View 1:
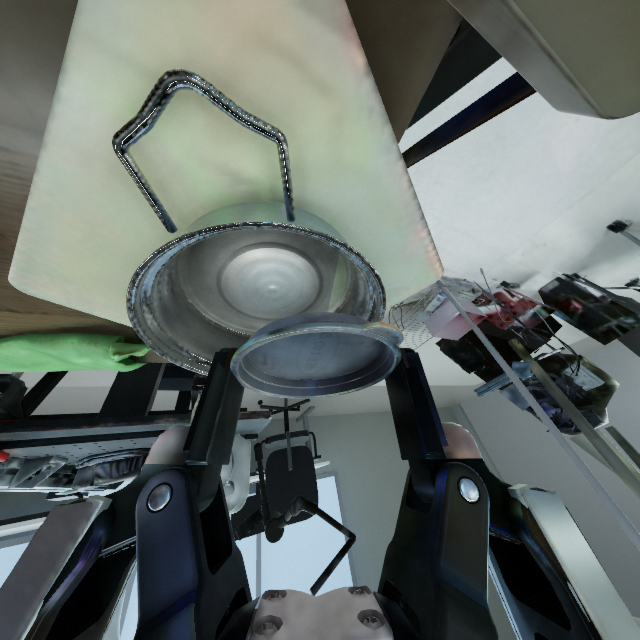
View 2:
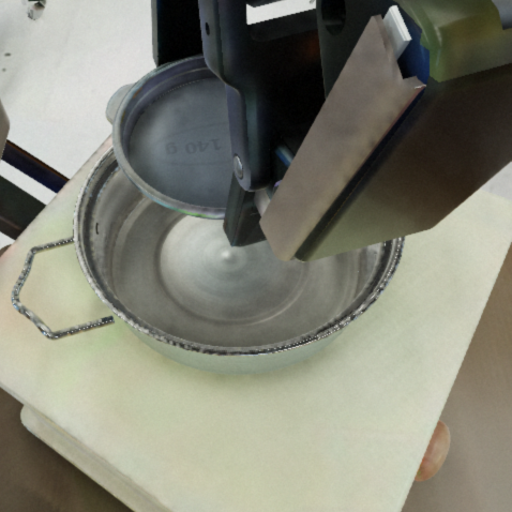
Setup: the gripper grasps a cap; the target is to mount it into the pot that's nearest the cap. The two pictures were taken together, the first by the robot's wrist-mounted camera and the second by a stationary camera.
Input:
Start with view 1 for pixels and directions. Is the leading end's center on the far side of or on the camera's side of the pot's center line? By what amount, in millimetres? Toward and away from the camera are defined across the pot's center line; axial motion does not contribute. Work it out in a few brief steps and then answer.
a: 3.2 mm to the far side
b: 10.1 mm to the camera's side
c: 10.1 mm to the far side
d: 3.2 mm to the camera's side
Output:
View 1: leading end at [316, 354], pot at [274, 334]
View 2: leading end at [219, 143], pot at [228, 206]
Let g be the gap along the axis, d the offset away from view 1's camera, and s the offset to the right in view 1
s ≈ 17.0 mm
In view 1 it looks 9.4 mm out along the axis: 0.82 g + 0.57 d - 0.06 s = 9.4
In view 2 it looks -2.6 mm across the axis (right is positive): 0.94 d - 0.33 s = -2.6
Solving: g = 10.5 mm, d = 3.2 mm
Final answer: a
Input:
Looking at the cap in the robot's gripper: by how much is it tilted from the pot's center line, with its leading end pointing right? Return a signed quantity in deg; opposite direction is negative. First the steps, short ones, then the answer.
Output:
Leading end at [316, 354]
10 mm back along its center line: [317, 376]
If it were straight, that would be at [319, 376]
The difference has a component of 2.0 px left
At about 2.47 px/mm, that's 2.0 / 2.47 = 0.8 mm
Its rear end leans asin(0.8 / 10) = 5° that way, so its leading end points right
Final answer: 5
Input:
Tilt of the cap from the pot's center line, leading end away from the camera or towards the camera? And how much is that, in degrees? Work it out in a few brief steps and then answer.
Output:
Leading end at [316, 354]
10 mm back along its center line: [317, 376]
If it were straight, that would be at [319, 376]
The difference has a component of 0.3 px away from the camera
At about 1.01 px/mm, that's 0.3 / 1.01 = 0.3 mm
Its rear end leans asin(0.3 / 10) = 2° that way, so its leading end points towards the camera
Final answer: 2° towards
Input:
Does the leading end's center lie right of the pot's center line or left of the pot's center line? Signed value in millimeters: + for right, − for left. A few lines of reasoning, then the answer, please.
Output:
Leading end at [316, 354], pot at [274, 334]
Gap along the axis ≈ 10.5 mm
Pushed straight in, it lands at [312, 334]
Its miss has a component of 38.0 px right
Scale that way ≈ 2.23 px/mm
Offset = 38.0 / 2.23 = 17.0 mm
Final answer: 17.0
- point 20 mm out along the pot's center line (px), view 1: [276, 377]
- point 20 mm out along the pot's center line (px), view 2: [227, 162]
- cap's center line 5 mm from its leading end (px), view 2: [219, 132]
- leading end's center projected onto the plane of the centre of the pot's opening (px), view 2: [219, 165]
